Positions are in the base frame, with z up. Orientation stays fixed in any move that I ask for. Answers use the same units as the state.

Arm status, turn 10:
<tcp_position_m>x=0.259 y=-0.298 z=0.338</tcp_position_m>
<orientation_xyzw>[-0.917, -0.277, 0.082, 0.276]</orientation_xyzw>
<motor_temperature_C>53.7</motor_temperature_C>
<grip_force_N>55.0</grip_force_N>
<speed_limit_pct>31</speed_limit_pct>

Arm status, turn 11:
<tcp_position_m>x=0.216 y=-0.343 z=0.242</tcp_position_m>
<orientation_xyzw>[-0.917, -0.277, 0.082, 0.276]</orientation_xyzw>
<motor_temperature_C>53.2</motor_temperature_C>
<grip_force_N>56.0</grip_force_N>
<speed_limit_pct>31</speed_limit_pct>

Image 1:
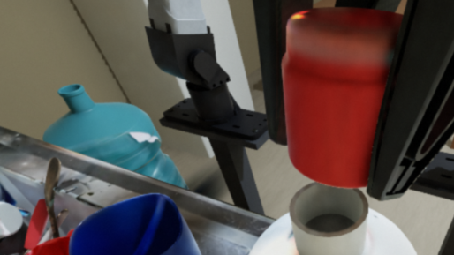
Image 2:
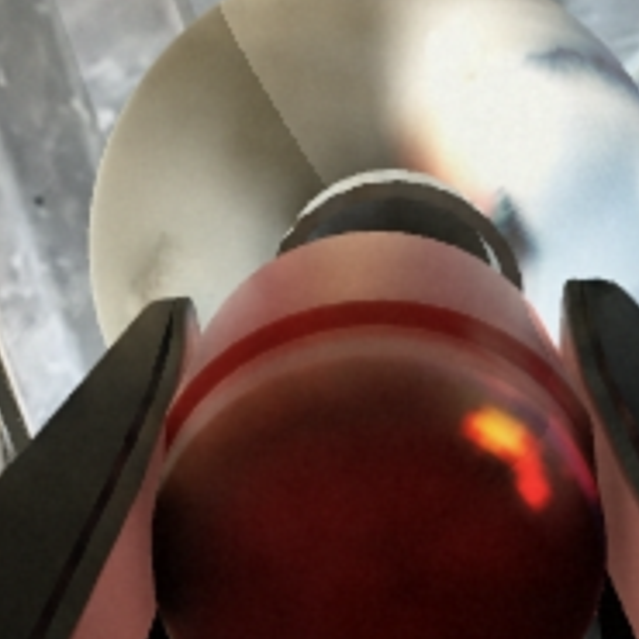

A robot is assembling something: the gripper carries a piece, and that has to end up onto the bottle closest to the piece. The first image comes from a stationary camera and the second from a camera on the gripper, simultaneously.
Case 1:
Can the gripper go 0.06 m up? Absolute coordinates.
x=0.216 y=-0.343 z=0.302
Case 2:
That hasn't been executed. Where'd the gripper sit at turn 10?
x=0.259 y=-0.298 z=0.338
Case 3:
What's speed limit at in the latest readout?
31%
